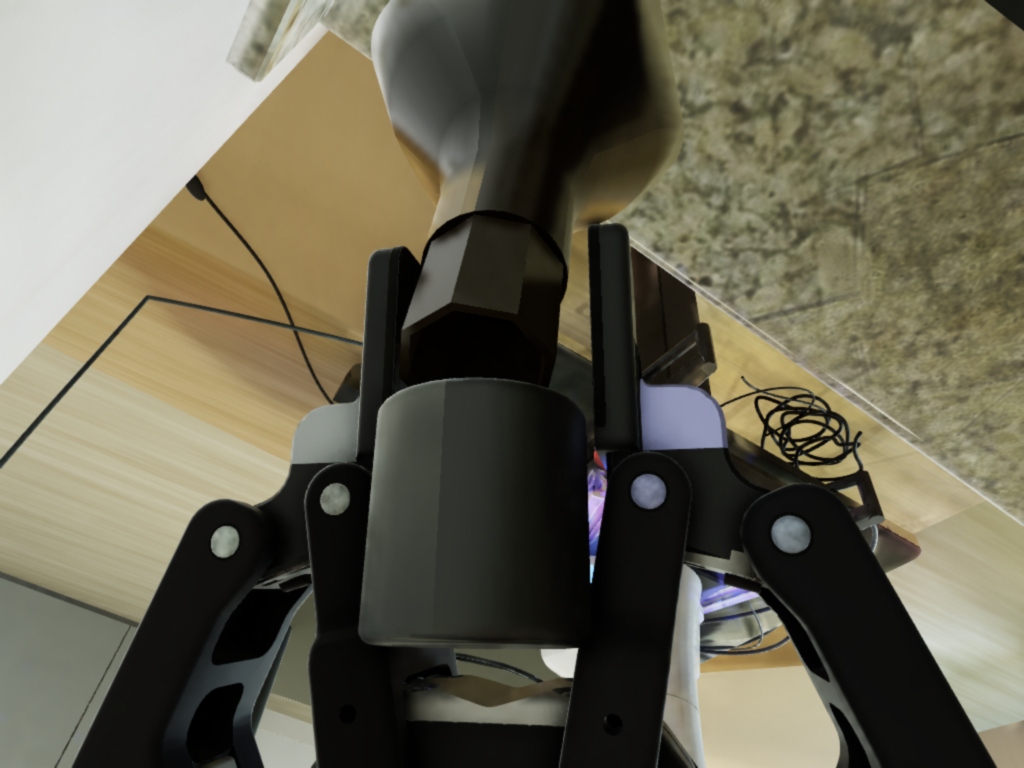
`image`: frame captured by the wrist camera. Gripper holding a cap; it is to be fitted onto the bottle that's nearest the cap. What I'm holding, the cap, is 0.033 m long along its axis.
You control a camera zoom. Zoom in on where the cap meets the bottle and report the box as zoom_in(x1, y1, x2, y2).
zoom_in(230, 210, 780, 760)
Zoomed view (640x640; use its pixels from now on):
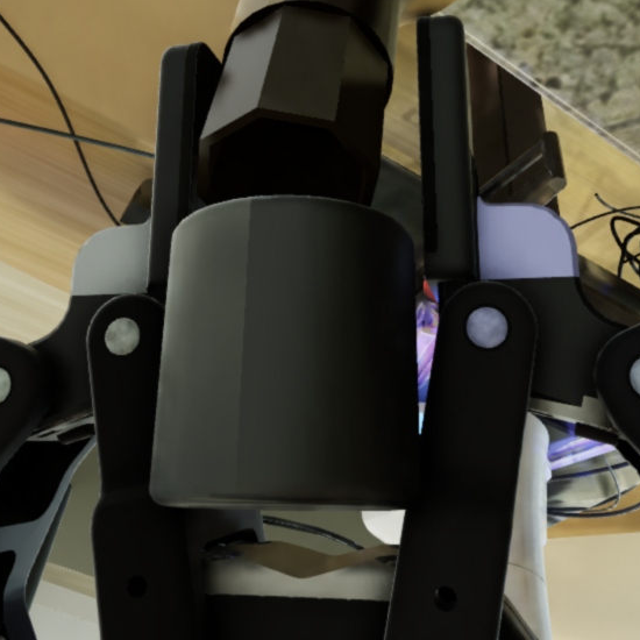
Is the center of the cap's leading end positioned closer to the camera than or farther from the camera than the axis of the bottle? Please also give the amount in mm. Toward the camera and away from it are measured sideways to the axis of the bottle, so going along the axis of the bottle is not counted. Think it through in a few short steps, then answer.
Leading end at (293, 236), bottle at (285, 183)
Gap along the axis ≈ 7.6 mm
Pushed straight on, it lands at (300, 196)
Its miss has a component of 10.1 px farther from the camera
Scale that way ≈ 5.42 px/mm
Offset = 10.1 / 5.42 = 1.9 mm
=> farther, 1.9 mm
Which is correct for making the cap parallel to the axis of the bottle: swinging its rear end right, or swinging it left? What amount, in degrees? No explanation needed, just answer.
left, 8°
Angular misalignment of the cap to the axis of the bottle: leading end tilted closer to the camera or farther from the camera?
closer
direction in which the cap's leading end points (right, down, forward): [0.01, -0.93, 0.37]
